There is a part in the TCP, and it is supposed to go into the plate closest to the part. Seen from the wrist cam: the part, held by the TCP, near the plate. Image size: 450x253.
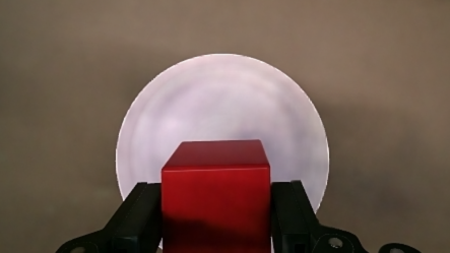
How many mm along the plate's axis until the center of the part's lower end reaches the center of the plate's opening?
Unclear at this size: roughly 68 to 96 mm. A closer look would settle it.
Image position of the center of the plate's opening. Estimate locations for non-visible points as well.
(221, 159)
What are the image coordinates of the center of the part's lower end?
(221, 180)
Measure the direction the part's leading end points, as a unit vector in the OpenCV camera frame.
[-0.05, 0.00, 1.00]
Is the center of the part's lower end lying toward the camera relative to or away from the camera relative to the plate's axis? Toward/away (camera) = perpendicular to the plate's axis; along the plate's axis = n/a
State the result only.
Toward
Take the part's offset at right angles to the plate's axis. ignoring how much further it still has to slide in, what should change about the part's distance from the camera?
make it farther
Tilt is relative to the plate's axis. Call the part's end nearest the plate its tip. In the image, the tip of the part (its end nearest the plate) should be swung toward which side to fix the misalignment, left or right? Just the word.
right
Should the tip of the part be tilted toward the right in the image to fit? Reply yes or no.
yes
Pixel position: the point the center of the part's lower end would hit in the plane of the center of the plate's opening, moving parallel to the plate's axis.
(230, 148)
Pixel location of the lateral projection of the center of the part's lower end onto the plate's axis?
(209, 196)
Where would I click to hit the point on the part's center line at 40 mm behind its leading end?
(218, 211)
